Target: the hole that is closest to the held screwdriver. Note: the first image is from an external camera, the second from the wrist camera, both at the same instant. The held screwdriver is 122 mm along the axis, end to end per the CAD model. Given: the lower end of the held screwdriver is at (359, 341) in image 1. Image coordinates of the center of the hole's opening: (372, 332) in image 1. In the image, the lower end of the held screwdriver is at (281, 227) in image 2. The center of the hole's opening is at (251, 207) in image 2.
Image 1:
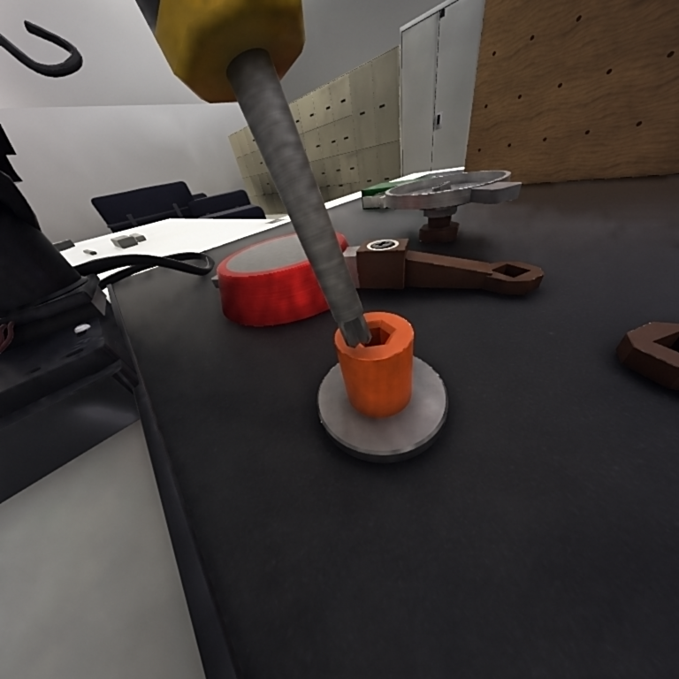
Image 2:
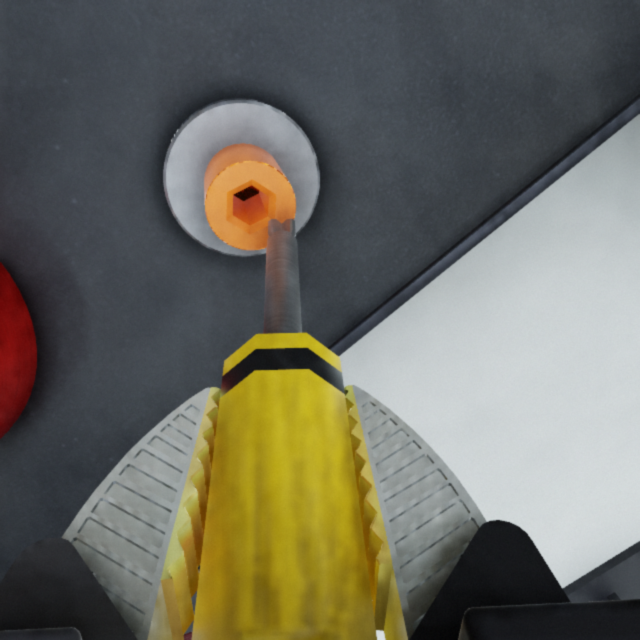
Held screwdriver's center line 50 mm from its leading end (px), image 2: (282, 330)
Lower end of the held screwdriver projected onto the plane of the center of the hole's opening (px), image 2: (280, 223)
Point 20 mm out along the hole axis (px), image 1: (366, 280)
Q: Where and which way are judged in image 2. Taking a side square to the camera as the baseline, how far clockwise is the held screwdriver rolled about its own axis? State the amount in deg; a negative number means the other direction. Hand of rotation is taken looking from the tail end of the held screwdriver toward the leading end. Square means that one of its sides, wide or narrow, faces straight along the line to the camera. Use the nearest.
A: -1
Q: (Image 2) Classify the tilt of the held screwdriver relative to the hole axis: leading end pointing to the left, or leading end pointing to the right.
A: Right
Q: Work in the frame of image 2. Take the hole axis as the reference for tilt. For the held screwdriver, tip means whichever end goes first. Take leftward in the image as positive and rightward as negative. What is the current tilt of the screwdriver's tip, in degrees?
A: -11°
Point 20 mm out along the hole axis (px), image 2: (257, 227)
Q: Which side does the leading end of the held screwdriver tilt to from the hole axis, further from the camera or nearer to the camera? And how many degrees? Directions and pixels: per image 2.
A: Nearer, 8°
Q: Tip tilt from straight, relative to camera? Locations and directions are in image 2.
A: 8° toward the camera.
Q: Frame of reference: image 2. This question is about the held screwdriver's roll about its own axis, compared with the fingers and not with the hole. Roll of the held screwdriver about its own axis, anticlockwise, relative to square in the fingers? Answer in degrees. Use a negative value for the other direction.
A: 1
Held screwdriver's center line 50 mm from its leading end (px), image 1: (284, 155)
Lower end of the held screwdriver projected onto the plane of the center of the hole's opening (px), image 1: (361, 351)
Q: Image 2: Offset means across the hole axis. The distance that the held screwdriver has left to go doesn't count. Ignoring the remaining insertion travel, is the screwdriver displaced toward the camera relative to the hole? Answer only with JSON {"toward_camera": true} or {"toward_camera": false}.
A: {"toward_camera": false}
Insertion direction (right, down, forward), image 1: [0.17, 0.78, 0.60]
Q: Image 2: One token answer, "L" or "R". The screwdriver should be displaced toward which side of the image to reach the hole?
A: L
